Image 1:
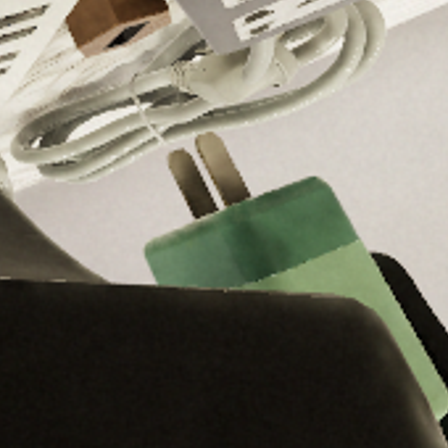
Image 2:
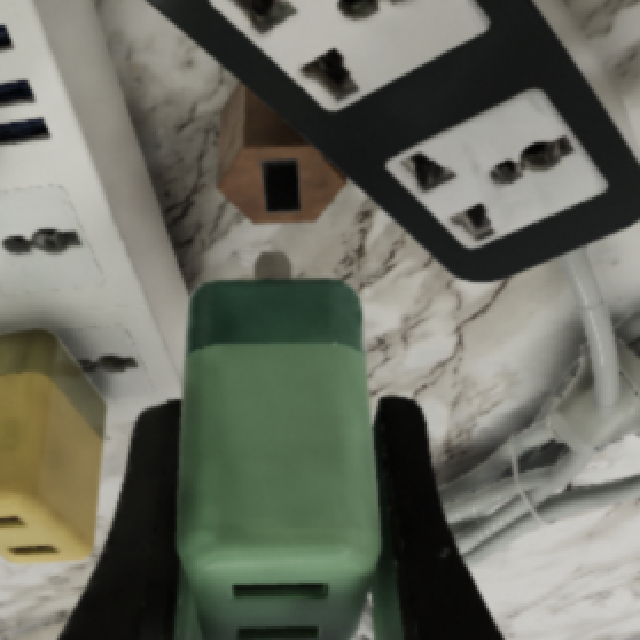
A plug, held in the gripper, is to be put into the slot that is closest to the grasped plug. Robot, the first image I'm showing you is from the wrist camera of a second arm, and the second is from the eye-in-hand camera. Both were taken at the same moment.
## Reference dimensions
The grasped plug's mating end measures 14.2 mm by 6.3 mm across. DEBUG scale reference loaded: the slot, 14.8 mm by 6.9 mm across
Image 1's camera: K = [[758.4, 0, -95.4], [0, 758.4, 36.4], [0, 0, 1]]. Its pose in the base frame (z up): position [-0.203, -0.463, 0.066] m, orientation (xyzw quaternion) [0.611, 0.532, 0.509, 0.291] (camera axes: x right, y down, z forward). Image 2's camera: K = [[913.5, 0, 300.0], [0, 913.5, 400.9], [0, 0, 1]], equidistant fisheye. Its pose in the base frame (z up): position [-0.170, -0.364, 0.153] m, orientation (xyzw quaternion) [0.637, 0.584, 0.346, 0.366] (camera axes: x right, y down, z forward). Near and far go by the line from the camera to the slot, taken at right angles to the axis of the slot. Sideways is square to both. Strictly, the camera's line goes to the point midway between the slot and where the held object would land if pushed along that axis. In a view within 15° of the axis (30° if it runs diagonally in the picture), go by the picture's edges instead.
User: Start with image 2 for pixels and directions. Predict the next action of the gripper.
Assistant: Swing the plug's back end 3° to the far side, pivoting on its leading end. Twist it 4° counterclockwise, as seen from its back end. Move the plug 0.0017 m right and 0.0081 m to the far side. Then slide it straight in.
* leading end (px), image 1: (188, 142)
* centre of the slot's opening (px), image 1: (125, 35)
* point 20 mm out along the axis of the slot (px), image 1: (159, 110)
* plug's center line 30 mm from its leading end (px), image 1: (255, 273)
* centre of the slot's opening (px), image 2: (281, 186)
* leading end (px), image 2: (272, 277)
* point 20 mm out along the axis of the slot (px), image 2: (281, 263)
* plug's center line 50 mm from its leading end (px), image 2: (276, 537)
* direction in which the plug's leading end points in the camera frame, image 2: [-0.03, -0.84, 0.54]
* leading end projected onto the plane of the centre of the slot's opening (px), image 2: (273, 158)
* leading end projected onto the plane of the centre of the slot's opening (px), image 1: (134, 24)
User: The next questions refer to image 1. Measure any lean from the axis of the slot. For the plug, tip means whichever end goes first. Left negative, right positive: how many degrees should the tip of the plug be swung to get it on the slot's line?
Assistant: 2°
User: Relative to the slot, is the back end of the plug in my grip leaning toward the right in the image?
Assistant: Yes
